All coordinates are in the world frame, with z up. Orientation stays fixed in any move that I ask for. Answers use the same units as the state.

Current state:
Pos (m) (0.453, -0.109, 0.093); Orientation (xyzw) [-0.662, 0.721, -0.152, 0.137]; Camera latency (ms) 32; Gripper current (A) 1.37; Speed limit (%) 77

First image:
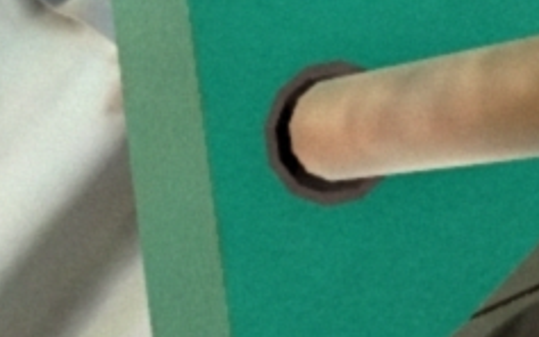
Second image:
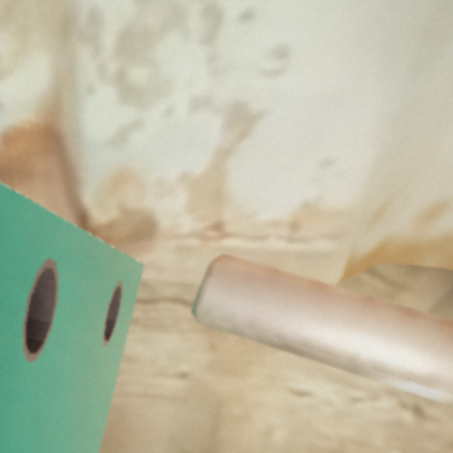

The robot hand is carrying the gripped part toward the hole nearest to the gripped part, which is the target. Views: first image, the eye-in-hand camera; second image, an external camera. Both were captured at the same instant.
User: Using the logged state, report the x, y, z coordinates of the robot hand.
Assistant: (0.453, -0.109, 0.093)
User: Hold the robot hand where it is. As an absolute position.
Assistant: (0.453, -0.109, 0.093)
